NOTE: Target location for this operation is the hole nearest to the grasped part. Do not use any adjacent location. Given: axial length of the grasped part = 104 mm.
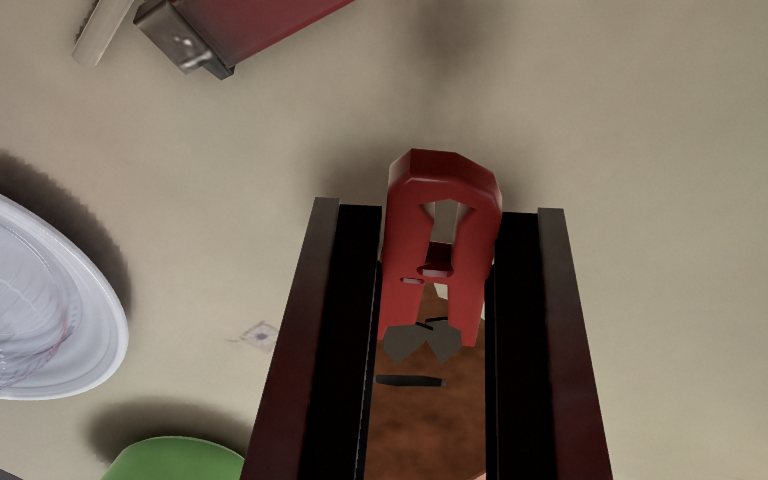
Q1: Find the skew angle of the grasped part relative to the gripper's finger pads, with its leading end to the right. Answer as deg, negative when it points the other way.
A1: -2
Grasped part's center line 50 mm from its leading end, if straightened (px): [440, 236]
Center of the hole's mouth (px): [409, 381]
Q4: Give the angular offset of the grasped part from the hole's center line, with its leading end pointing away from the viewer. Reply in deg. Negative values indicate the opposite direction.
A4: 19
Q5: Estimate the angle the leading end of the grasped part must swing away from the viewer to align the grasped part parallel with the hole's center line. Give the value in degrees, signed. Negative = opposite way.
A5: -19
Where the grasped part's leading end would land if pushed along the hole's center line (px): [413, 397]
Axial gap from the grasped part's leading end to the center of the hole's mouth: 18 mm
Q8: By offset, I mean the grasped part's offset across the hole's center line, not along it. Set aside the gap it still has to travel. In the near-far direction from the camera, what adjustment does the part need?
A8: Move it farther from the camera.
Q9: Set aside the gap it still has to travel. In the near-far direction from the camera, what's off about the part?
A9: It's too near the camera.
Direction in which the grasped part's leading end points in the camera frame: [-0.01, 0.42, 0.91]
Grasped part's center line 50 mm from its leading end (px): [430, 299]
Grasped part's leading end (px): [418, 363]
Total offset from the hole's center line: 6 mm
